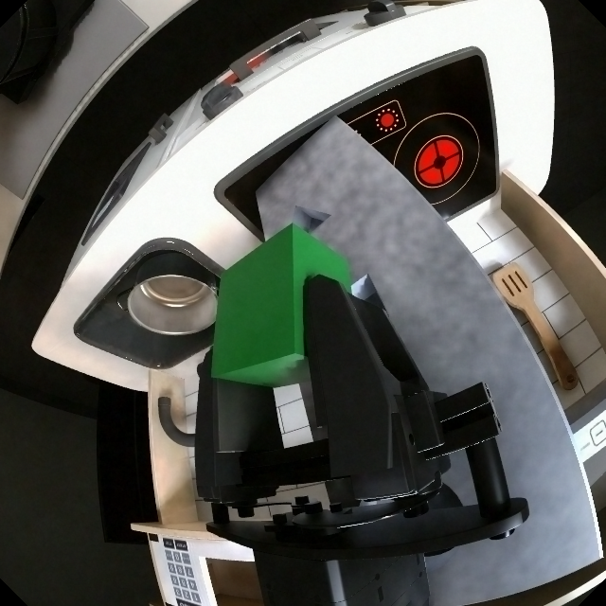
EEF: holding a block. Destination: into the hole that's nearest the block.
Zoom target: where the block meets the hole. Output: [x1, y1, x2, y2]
[180, 240, 470, 530]
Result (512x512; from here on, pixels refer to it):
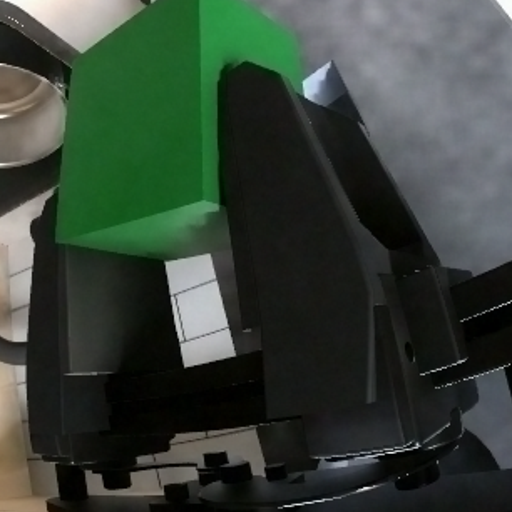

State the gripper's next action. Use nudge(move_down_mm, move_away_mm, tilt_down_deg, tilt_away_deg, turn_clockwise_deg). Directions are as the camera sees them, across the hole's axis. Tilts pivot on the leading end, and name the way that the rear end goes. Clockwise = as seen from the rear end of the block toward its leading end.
nudge(-0.2, 2.3, 0, -1, -15)

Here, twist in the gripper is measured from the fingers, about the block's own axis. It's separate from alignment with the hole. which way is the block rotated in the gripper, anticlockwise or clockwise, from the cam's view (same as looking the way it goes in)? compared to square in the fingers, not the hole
clockwise

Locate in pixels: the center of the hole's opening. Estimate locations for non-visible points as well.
(294, 177)

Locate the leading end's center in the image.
(230, 154)

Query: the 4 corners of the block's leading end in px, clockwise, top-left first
(168, 101), (296, 37), (319, 229), (167, 261)

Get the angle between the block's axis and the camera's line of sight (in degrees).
45

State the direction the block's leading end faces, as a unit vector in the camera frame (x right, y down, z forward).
[0.68, 0.31, 0.66]

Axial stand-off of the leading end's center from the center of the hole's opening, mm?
25.6 mm

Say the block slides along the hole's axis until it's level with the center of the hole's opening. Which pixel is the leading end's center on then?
(301, 180)
